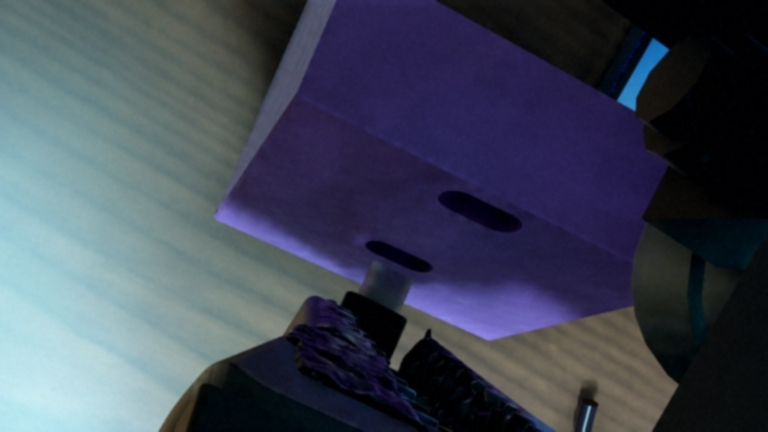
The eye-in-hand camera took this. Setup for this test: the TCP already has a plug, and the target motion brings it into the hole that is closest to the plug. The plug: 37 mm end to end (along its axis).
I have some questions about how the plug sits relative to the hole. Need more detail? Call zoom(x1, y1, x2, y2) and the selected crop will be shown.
zoom(330, 200, 480, 350)
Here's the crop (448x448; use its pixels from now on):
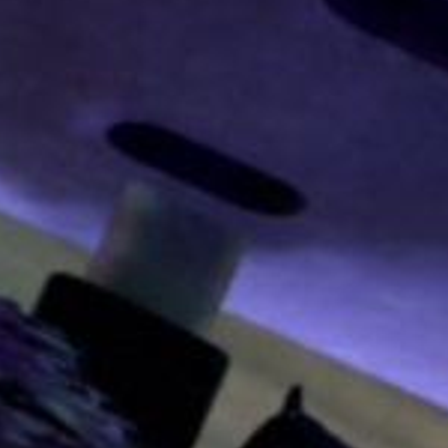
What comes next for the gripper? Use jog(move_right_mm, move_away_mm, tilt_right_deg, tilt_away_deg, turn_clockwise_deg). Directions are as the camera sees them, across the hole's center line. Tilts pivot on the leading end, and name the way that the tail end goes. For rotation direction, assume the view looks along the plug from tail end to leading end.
jog(0.2, 2.3, 6, -8, 0)
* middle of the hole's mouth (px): [206, 169]
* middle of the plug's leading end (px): [189, 212]
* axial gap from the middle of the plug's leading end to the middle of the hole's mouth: 3.7 mm
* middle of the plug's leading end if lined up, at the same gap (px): [187, 224]
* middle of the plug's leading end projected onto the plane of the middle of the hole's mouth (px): [208, 156]
